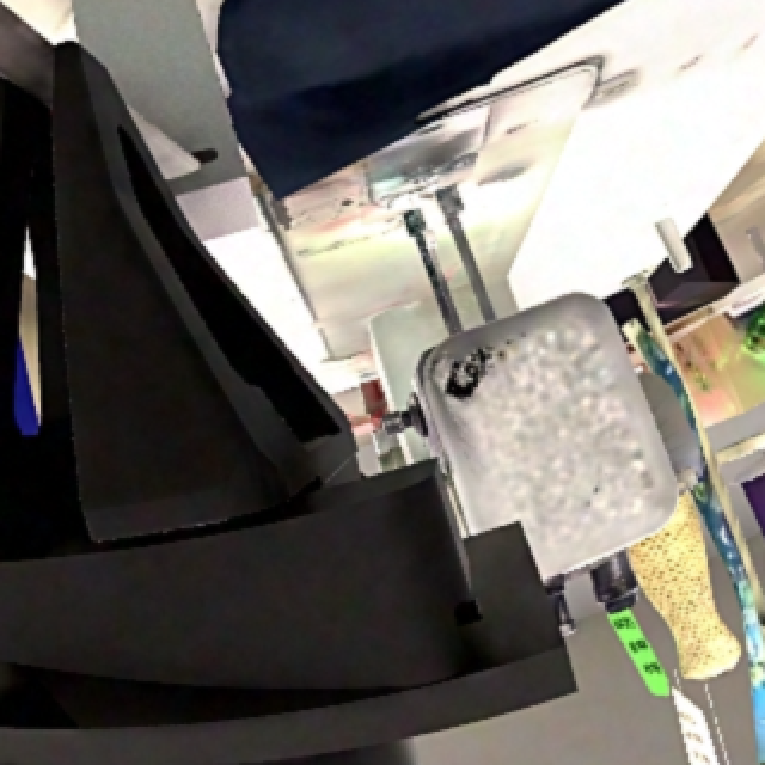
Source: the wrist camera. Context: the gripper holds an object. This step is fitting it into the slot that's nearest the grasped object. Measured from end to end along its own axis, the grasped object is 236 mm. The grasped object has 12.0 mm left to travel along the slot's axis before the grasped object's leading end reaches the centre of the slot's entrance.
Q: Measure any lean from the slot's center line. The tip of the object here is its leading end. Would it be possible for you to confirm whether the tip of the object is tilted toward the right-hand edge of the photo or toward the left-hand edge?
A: It is tilted toward the right-hand edge.
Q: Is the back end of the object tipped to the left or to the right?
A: left
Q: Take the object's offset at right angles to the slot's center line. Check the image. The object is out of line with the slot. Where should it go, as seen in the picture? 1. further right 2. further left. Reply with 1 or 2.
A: 1
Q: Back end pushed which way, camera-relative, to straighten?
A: Away from the camera.
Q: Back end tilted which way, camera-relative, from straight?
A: Toward the camera.
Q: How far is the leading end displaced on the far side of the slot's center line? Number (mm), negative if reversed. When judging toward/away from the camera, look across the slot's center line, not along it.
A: -8.4
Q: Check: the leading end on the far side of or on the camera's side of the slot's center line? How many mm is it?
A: Camera's side, 8.4 mm
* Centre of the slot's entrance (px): [193, 159]
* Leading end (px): [180, 171]
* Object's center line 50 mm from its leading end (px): [98, 113]
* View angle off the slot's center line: 27 degrees
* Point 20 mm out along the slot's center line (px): [181, 123]
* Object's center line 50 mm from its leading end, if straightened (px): [139, 63]
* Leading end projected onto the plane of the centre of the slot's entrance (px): [188, 191]
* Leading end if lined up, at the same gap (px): [186, 138]
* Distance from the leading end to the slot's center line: 9.4 mm
